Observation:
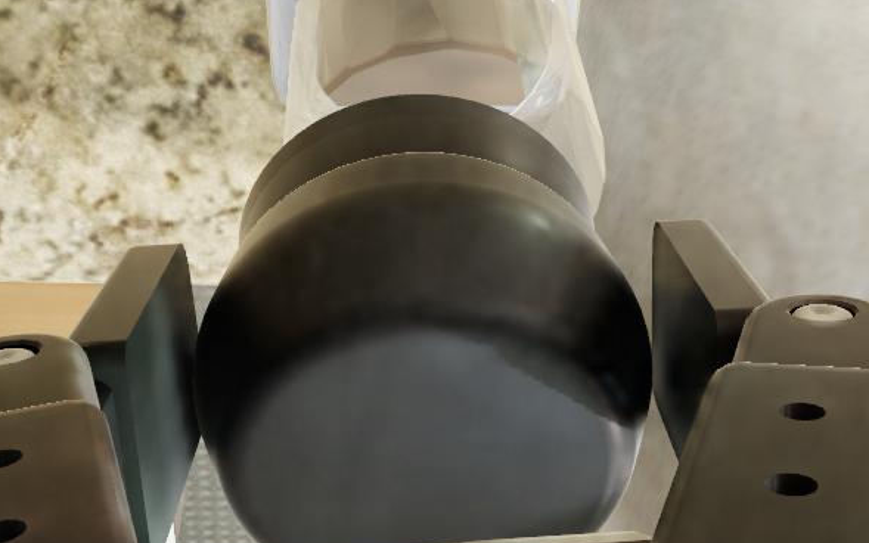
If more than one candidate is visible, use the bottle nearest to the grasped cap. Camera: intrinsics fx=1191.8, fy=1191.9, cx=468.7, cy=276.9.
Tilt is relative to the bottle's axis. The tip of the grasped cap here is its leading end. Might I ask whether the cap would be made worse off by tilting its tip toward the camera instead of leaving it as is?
No

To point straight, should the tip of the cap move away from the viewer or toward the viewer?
toward

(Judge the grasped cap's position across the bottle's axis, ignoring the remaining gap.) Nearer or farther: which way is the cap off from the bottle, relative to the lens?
Farther

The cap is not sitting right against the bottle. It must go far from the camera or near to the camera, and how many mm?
Near to the camera, by 6 mm.

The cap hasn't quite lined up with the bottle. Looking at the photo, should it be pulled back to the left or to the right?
It should be pulled back to the right.

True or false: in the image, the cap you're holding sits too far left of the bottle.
True

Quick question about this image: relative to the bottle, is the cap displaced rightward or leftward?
It's displaced leftward.
